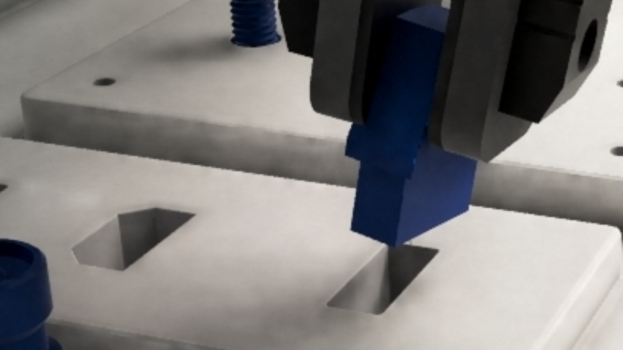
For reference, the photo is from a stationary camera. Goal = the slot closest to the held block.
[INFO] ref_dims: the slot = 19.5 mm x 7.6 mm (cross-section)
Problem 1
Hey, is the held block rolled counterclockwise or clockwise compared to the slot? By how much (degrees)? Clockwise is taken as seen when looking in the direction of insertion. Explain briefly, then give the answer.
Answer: Across its bottom, its midline runs from (389, 211) to (433, 228)
Matched to the slot, that would run from (387, 212) to (435, 227)
So it's rolled about 9° clockwise
Answer: 9 degrees clockwise

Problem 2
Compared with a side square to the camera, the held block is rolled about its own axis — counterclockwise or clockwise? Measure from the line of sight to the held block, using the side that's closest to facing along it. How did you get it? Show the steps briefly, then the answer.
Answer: Across its bottom, its midline runs from (389, 211) to (433, 228)
Square to the camera, that would run from (385, 215) to (436, 224)
So it's rolled about 28° clockwise
Answer: clockwise

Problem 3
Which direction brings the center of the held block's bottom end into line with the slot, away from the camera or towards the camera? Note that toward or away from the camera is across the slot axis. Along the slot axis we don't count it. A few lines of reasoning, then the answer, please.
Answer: Bottom at (411, 219), slot at (384, 276)
Gap along the axis ≈ 8.6 mm
Pushed straight in, it lands at (413, 281)
Its miss has a component of 6.4 px towards the camera
Scale that way ≈ 3.51 px/mm
Offset = 6.4 / 3.51 = 1.8 mm
Answer: away

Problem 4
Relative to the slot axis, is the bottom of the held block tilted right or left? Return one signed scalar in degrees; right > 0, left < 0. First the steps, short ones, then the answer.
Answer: Bottom at (411, 219)
20 mm back along its center line: (436, 68)
If it were straight, that would be at (406, 67)
The difference has a component of 30.3 px right
At about 8.38 px/mm, that's 30.3 / 8.38 = 3.6 mm
Its top leans asin(3.6 / 20) = 10° that way, so its bottom points left
Answer: -10

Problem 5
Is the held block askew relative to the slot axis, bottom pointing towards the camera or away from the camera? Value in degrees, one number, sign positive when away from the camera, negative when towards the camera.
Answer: -2

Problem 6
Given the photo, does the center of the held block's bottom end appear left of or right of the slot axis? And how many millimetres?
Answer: 3.7 mm right

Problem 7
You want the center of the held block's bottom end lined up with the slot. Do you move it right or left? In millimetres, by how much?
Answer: 3.7 mm left

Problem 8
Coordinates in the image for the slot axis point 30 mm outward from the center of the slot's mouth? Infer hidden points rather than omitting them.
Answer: (374, 52)

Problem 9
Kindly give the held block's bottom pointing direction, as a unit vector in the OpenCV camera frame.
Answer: [-0.19, 0.90, 0.40]
